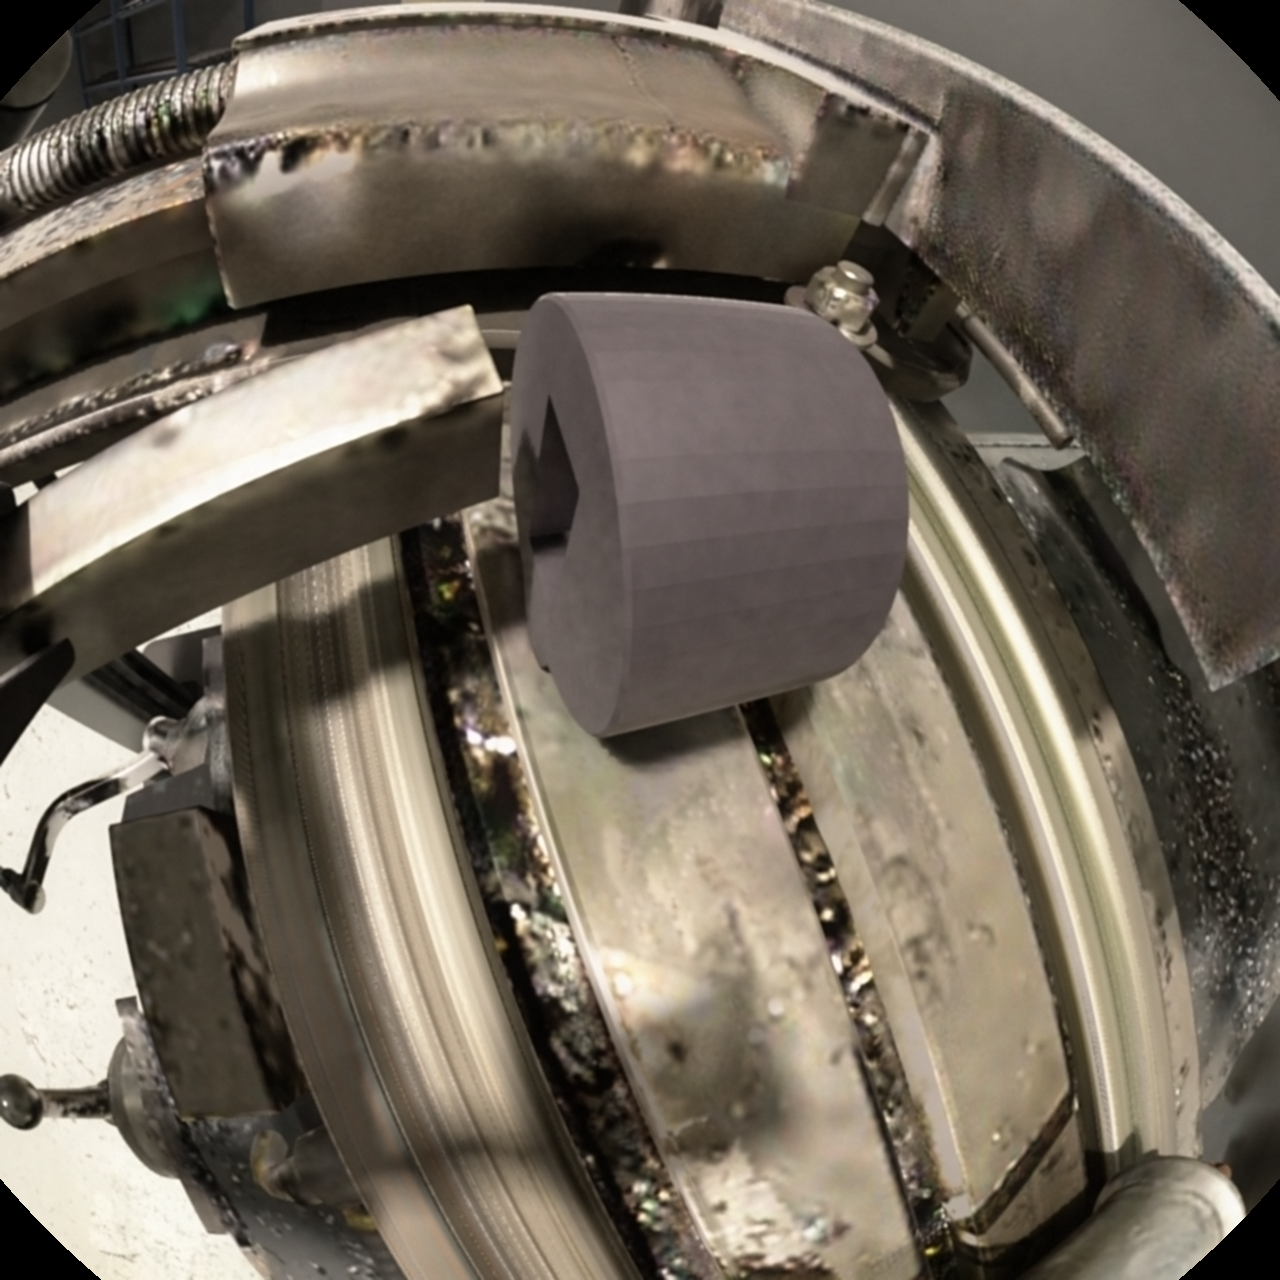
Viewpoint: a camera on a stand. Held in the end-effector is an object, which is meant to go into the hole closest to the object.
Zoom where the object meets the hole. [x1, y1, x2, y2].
[0, 0, 780, 780]
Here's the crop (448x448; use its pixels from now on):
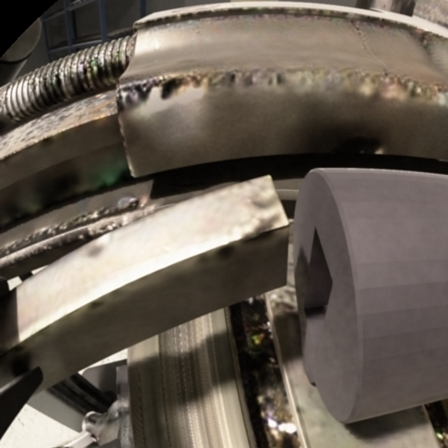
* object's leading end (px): (279, 236)
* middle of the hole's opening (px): (315, 298)
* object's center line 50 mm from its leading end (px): (94, 309)
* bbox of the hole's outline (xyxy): [303, 225, 333, 357]
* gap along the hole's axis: 6.7 mm
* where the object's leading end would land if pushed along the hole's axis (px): (305, 233)
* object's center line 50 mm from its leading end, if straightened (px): (88, 272)
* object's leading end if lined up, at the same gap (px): (288, 301)
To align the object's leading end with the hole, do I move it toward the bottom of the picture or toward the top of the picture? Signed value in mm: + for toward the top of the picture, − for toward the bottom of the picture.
-16.2
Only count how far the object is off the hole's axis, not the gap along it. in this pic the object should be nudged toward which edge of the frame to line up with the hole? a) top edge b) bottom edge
b
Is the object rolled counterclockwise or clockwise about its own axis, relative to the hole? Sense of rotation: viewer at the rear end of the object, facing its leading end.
clockwise
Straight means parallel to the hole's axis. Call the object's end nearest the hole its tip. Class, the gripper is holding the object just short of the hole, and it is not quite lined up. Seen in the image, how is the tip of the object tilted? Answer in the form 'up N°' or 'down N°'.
up 10.6°
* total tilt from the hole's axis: 10.7°
